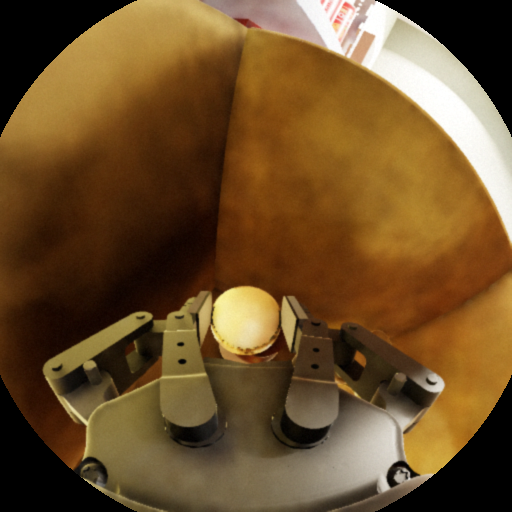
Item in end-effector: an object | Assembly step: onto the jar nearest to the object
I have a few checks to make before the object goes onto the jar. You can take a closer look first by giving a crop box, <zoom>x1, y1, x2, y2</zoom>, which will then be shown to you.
<zoom>160, 220, 310, 370</zoom>
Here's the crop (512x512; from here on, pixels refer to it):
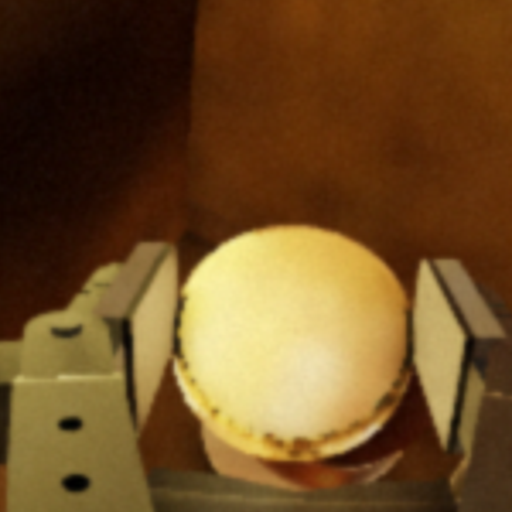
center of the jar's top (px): (357, 370)
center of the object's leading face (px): (292, 346)
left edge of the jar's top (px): (265, 360)
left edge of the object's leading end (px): (173, 339)
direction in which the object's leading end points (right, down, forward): [-0.08, 0.65, 0.76]
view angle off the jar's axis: 27°
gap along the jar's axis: 8 mm
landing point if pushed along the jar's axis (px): (282, 357)

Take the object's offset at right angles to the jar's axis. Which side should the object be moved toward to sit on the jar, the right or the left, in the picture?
right

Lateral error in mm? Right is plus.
-18 mm

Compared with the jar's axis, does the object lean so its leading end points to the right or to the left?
right

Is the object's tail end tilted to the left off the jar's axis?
yes
